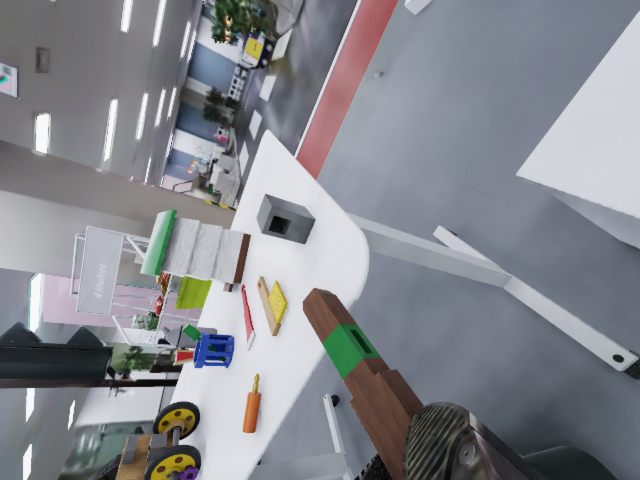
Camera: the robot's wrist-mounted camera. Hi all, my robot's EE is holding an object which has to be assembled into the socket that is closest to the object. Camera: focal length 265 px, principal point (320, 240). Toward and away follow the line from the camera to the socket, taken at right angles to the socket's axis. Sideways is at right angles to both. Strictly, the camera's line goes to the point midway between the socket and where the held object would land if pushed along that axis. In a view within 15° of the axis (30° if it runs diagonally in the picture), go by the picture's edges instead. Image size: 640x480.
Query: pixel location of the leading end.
(315, 296)

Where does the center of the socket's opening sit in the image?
(279, 225)

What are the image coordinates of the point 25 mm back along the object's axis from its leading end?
(335, 327)

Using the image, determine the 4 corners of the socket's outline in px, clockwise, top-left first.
(274, 215), (291, 220), (285, 234), (268, 230)

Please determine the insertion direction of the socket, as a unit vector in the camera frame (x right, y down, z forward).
[-0.32, -0.43, 0.84]

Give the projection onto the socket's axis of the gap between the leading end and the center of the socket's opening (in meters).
0.1163

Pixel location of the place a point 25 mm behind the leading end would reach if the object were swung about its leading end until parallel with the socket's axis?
(329, 323)

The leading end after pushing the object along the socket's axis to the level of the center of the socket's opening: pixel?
(279, 225)

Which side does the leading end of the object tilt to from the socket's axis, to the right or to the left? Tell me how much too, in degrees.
5° left

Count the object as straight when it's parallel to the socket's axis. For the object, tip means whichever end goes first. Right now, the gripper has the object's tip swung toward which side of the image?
Left

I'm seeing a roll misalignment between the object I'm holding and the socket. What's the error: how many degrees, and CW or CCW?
12° CW

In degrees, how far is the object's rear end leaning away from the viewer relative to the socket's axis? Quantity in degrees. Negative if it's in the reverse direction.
15

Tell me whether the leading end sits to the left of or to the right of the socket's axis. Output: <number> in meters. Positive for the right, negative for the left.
-0.0002

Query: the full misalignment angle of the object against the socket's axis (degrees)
16
